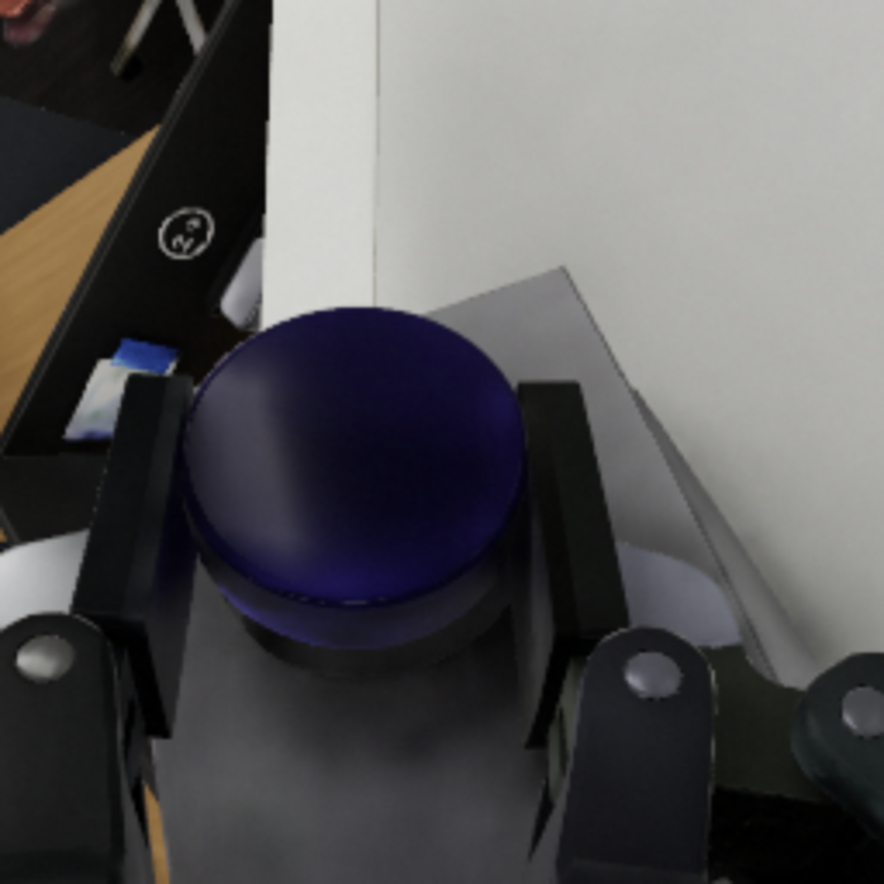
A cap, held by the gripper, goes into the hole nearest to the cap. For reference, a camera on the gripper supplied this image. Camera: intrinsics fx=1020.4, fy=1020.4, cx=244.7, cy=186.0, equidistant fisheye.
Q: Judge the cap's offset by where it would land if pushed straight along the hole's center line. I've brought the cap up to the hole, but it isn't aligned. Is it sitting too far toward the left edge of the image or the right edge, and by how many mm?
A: The left edge, 0.8 mm

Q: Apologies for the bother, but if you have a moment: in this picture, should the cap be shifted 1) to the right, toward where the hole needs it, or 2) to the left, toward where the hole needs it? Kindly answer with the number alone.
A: 1

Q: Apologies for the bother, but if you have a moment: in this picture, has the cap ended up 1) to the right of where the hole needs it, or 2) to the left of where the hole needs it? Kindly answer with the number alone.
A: 2

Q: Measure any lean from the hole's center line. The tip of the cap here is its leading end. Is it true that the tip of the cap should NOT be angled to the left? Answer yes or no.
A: yes

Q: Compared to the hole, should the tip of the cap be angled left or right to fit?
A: Right.

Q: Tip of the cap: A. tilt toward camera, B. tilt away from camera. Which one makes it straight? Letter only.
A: A

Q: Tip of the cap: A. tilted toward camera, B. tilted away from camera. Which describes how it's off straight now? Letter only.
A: B

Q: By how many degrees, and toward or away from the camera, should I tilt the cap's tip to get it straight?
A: 9 degrees, toward the camera.
